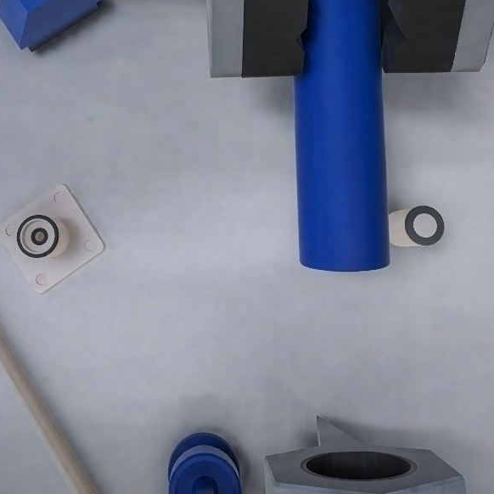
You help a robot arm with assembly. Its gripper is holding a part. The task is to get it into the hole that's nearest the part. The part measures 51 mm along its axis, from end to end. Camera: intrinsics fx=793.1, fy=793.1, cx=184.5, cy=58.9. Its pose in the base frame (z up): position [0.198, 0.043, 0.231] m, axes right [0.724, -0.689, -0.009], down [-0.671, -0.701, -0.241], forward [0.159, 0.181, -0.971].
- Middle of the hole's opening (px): [357, 465]
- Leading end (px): [344, 266]
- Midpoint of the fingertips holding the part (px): [335, 61]
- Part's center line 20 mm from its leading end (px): [340, 143]
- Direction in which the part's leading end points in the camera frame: [0.02, 1.00, -0.07]
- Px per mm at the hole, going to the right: 6.5
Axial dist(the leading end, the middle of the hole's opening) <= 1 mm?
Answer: No
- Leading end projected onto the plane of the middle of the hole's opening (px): [360, 468]
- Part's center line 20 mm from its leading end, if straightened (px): [334, 144]
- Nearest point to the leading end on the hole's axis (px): [341, 266]
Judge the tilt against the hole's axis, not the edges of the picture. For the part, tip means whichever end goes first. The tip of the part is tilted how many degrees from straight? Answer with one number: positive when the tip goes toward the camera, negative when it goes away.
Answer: -9.5°
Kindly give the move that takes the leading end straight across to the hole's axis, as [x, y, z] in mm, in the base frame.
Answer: [-0.1, 0.0, -2.1]
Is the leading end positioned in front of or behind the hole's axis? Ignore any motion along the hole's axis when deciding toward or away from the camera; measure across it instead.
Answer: In front
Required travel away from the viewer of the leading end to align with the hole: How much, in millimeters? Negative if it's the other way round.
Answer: 2
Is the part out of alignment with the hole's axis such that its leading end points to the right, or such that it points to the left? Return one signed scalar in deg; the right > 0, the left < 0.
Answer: -2.5
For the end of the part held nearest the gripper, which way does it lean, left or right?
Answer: right
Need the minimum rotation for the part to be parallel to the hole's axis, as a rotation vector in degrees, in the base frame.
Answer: [-7, 7, 1]
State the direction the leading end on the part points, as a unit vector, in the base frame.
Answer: [-0.66, -0.73, -0.17]
